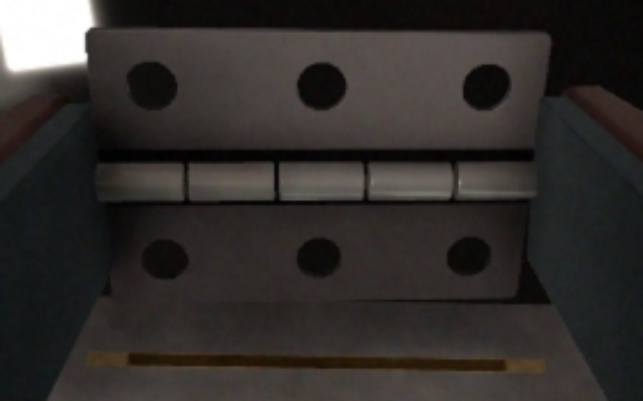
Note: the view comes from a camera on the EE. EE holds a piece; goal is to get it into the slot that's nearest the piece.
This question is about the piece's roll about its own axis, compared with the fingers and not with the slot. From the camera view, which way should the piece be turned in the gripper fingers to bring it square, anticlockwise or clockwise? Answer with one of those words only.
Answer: clockwise
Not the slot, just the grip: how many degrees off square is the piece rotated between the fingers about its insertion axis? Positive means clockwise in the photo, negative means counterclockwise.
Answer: -2°
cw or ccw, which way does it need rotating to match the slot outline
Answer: cw
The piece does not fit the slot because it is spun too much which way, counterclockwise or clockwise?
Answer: counterclockwise
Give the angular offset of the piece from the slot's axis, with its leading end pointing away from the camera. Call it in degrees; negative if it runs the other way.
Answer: -17
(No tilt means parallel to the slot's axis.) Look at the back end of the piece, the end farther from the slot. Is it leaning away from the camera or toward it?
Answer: Away
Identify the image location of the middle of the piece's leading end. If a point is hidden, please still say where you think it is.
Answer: [318, 299]
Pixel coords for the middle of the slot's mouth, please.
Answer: [318, 362]
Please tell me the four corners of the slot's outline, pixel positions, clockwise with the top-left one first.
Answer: [128, 353], [505, 359], [507, 371], [125, 365]
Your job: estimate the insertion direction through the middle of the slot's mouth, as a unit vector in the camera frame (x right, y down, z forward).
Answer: [-0.04, 0.69, 0.73]
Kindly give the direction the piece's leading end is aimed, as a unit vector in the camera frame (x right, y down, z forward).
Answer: [-0.03, 0.87, 0.49]
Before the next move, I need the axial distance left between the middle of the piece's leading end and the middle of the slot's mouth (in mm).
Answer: 12 mm
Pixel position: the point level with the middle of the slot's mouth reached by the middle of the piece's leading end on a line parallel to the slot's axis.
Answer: [316, 361]
